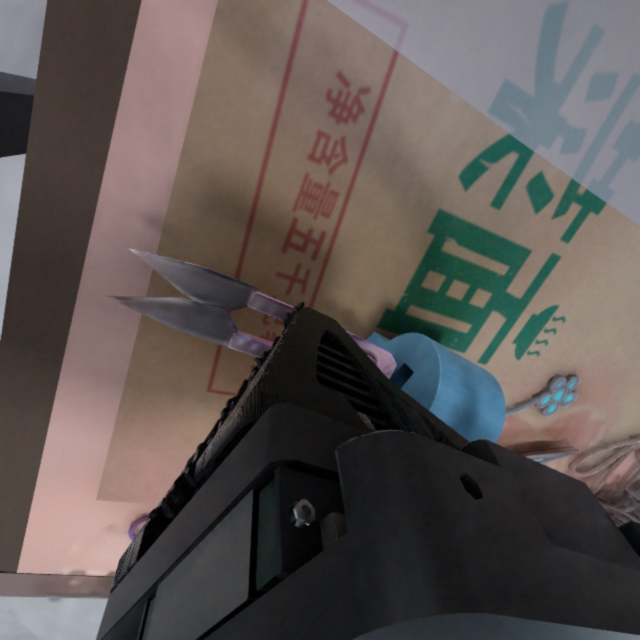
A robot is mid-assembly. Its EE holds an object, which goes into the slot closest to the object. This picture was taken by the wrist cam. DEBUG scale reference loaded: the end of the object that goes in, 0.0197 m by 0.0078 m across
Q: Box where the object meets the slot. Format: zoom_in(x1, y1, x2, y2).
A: zoom_in(230, 220, 470, 460)
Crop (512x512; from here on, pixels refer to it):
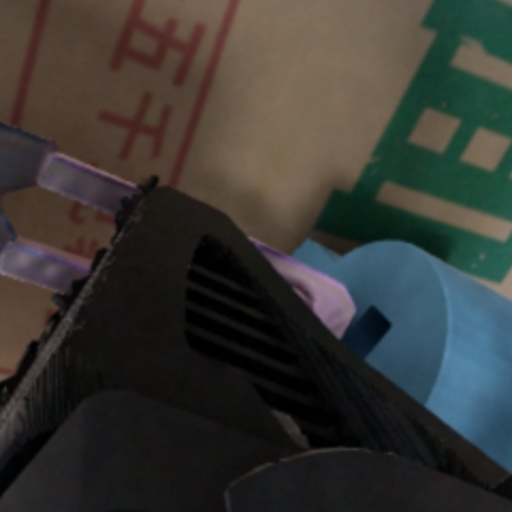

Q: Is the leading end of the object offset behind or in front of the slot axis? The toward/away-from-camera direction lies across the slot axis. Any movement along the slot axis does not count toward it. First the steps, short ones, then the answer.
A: Leading end at (335, 324), slot at (351, 350)
Gap along the axis ≈ 3.7 mm
Pushed straight in, it lands at (348, 330)
Its miss has a component of 11.3 px away from the viewer
Scale that way ≈ 3.18 px/mm
Offset = 11.3 / 3.18 = 3.6 mm
So: behind

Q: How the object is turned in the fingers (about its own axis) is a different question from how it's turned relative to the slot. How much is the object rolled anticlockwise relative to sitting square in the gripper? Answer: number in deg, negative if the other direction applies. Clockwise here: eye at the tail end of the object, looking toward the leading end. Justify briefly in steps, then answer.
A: Across its leading end, its midline runs from (320, 349) to (349, 297)
Square in the fingers, that would run from (315, 343) to (354, 304)
So it's rolled about 20° anticlockwise
So: 20

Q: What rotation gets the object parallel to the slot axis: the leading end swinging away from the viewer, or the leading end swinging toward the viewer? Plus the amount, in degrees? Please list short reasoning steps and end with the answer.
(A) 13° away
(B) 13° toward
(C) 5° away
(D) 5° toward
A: Leading end at (335, 324)
50 mm back along its center line: (125, 246)
If it were straight, that would be at (124, 223)
The difference has a component of 8.8 px toward the viewer
At about 2.02 px/mm, that's 8.8 / 2.02 = 4.4 mm
Its tail end leans asin(4.4 / 50) = 5° that way, so its leading end points away from the viewer
So: D

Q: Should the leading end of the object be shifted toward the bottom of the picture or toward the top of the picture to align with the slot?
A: down

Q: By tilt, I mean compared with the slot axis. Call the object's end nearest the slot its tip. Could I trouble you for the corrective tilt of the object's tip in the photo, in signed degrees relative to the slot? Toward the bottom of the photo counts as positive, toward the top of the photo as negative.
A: +4°

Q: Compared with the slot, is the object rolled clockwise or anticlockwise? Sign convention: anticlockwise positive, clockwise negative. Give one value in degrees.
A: 11

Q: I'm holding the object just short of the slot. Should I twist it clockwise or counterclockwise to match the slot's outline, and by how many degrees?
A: Clockwise, 11 degrees.

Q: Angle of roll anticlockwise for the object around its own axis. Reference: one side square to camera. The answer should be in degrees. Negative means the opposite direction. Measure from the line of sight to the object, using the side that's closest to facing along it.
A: -15
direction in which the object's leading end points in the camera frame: [0.81, 0.33, 0.49]
